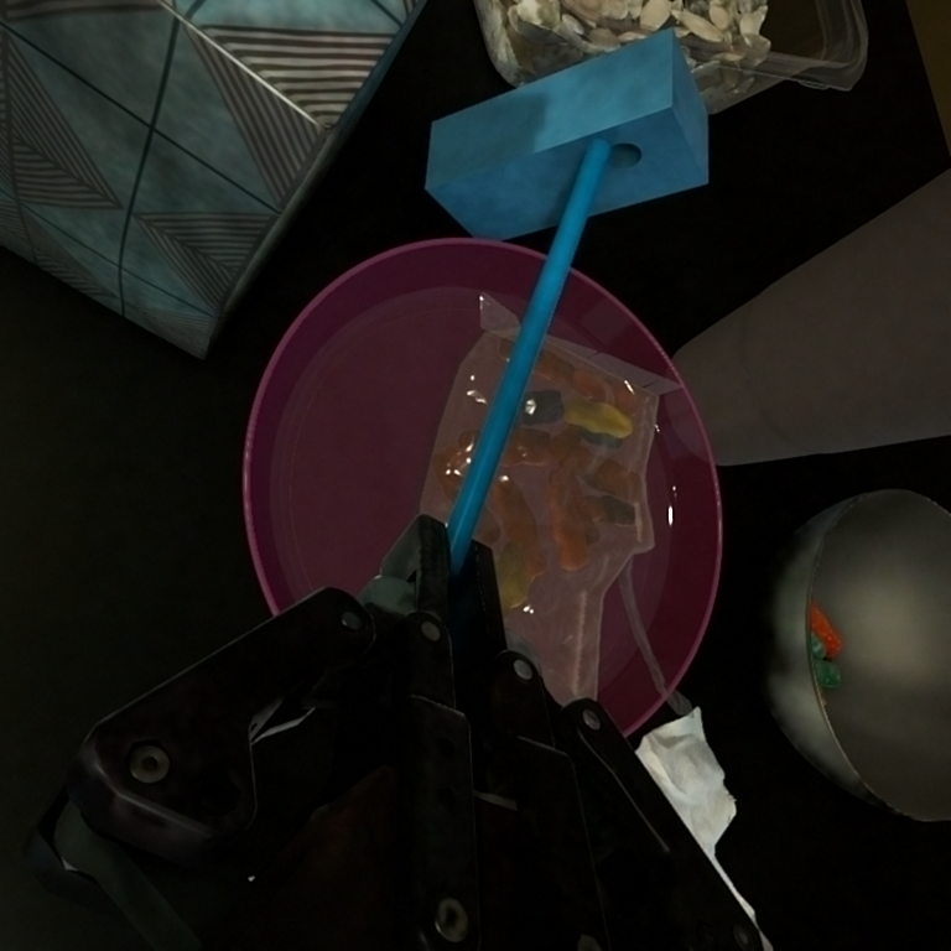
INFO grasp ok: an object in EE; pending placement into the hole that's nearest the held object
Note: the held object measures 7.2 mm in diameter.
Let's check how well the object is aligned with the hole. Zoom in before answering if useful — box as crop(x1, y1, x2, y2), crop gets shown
crop(520, 70, 700, 250)
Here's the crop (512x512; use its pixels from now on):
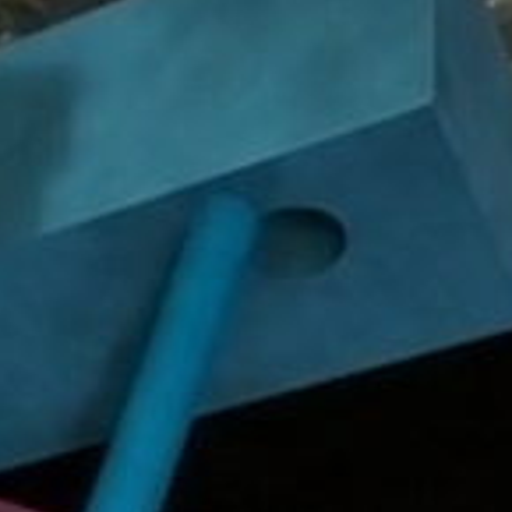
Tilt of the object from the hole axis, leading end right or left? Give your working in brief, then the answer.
Leading end at (230, 216)
30 mm back along its center line: (152, 429)
If it were straight, that would be at (222, 454)
The difference has a component of 69.7 px left
At about 9.49 px/mm, that's 69.7 / 9.49 = 7.3 mm
Its tail end leans asin(7.3 / 30) = 14° that way, so its leading end points right
=> Right
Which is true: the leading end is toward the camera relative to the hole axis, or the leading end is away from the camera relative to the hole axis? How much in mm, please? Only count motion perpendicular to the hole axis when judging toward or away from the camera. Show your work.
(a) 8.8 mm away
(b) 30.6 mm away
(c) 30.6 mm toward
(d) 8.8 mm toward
Leading end at (230, 216), hole at (292, 243)
Gap along the axis ≈ 3.1 mm
Pushed straight in, it lands at (231, 192)
Its miss has a component of 54.0 px toward the camera
Scale that way ≈ 6.13 px/mm
Offset = 54.0 / 6.13 = 8.8 mm
=> d
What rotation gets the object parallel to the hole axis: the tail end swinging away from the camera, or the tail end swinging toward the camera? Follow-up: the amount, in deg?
6 degrees away
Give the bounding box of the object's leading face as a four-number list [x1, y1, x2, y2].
[199, 189, 262, 241]
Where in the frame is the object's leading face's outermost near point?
(232, 190)
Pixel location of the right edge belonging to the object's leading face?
(262, 220)
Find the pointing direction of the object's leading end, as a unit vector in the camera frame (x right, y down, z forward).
[0.33, -0.89, 0.31]
